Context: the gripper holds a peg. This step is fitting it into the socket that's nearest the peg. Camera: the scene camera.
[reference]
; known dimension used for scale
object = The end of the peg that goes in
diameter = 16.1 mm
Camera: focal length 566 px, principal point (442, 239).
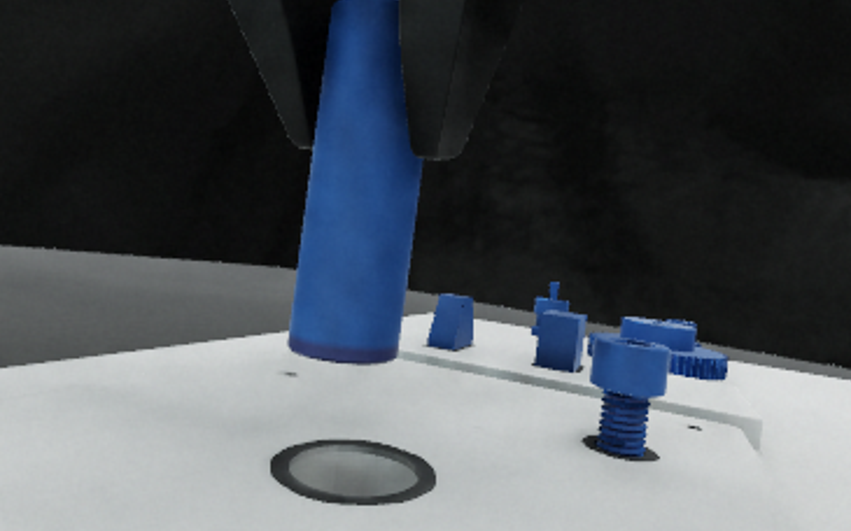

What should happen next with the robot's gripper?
Move the peg 3.8 mm right and 8.1 mm towards the camera. Then push it straight in.

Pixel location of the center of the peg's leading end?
(342, 352)

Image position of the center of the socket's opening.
(355, 468)

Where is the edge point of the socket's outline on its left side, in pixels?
(288, 462)

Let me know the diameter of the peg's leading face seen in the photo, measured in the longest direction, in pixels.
111 px

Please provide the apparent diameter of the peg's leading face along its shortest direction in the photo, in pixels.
21 px

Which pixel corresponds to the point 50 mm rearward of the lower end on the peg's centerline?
(387, 17)

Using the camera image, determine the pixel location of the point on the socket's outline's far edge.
(356, 445)

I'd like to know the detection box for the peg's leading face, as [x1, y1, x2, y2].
[286, 341, 397, 365]

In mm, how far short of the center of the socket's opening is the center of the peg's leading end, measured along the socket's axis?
13.4 mm

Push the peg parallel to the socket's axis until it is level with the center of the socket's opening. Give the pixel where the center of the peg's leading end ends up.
(330, 444)

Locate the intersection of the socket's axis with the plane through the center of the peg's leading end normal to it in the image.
(368, 366)

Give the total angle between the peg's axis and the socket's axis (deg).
0.6°
